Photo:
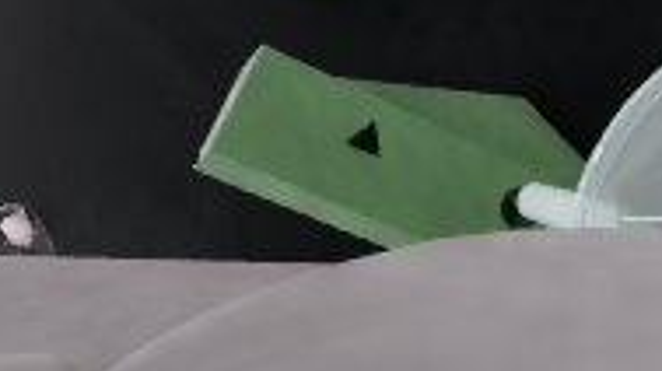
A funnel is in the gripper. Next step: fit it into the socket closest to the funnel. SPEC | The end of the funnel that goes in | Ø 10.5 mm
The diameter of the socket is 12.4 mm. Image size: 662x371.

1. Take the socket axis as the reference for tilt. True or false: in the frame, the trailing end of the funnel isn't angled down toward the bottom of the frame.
False

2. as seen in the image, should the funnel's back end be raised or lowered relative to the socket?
it should be raised.

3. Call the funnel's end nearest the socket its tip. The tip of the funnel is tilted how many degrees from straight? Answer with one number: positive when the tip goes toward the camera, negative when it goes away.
-7°

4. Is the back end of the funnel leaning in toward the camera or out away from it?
toward

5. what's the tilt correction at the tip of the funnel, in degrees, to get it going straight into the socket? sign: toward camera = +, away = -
+7°

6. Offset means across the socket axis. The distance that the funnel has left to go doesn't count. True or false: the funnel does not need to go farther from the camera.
True
